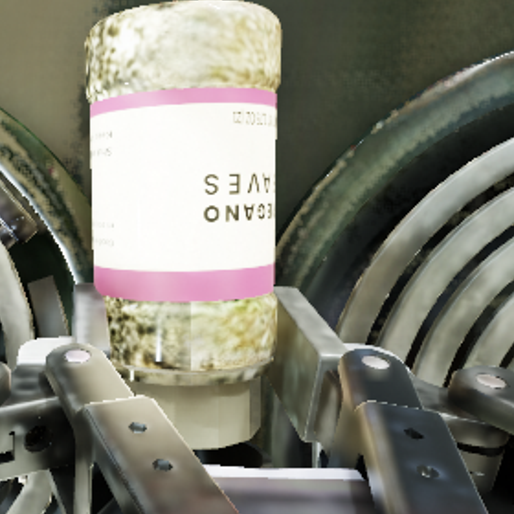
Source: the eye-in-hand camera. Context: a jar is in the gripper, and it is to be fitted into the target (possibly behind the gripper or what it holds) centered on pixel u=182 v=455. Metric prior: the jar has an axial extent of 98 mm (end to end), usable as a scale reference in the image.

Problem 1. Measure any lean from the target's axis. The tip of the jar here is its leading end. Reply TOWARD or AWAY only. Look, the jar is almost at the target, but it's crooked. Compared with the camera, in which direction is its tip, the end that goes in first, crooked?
AWAY
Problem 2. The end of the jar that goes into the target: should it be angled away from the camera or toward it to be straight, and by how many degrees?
Toward the camera, 3°
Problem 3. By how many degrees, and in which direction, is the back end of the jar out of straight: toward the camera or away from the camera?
3°, toward the camera
